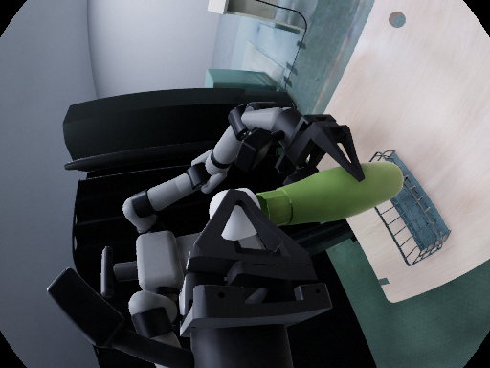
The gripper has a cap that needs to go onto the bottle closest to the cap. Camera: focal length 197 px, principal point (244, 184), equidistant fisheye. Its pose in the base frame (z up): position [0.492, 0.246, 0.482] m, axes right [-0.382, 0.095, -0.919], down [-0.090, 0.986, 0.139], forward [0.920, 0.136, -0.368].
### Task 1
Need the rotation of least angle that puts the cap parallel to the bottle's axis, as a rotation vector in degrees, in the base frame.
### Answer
[-4, 13, 0]
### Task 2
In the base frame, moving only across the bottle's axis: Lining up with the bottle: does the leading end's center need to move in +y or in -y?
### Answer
+y
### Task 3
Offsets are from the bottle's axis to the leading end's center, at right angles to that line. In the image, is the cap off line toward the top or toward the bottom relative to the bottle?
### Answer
Toward the top
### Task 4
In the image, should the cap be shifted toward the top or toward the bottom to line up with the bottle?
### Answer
Toward the bottom
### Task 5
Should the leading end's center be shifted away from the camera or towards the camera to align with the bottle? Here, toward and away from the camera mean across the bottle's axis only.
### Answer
Away
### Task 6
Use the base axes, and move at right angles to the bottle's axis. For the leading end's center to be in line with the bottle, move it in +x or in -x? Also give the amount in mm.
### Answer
+x, 11.6 mm
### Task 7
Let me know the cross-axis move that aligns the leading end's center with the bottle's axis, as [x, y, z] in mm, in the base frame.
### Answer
[11.6, 6.3, 0.0]
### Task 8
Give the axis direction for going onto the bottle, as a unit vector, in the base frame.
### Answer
[0.00, 0.00, -1.00]
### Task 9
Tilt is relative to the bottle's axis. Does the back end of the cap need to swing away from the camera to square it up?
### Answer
Yes
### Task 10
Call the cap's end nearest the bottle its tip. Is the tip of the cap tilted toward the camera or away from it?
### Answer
away
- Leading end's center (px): (246, 211)
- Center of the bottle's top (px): (260, 211)
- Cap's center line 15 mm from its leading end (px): (232, 214)
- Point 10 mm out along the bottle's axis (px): (251, 213)
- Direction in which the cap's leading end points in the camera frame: [0.81, -0.09, 0.58]
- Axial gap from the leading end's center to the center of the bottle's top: 19.6 mm
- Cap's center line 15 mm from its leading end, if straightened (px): (230, 215)
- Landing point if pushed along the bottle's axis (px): (265, 207)
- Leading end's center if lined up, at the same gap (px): (242, 215)
